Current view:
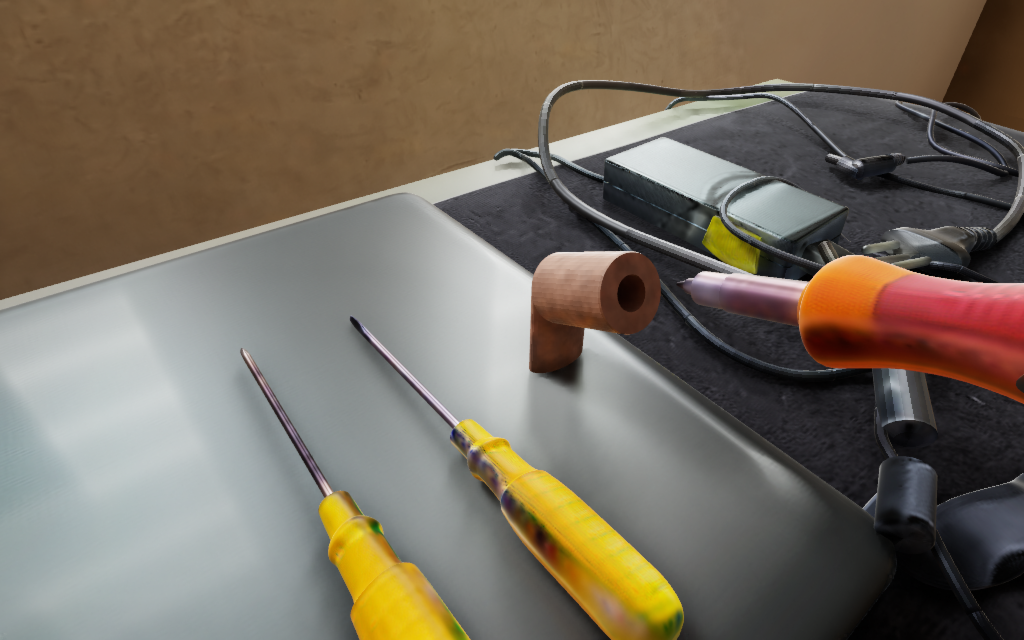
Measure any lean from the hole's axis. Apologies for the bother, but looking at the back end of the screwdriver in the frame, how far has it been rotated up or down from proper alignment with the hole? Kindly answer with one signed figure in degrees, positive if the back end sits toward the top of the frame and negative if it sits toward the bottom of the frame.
-4.5°

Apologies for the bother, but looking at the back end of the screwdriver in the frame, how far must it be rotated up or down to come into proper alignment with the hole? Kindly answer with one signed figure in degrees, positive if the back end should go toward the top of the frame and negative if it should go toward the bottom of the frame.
+4.5°

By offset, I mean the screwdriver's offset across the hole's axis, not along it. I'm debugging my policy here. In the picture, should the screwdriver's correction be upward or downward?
Downward

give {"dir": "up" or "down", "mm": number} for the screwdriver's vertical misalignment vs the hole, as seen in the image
{"dir": "up", "mm": 2.9}

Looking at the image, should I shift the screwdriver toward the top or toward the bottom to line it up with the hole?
Shift it toward the bottom of the image.

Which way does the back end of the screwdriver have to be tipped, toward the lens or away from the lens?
Away from the lens

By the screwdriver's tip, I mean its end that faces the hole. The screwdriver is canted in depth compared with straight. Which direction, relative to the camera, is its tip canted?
Away from the camera

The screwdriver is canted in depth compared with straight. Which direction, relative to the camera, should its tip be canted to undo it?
Toward the camera

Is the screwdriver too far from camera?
No
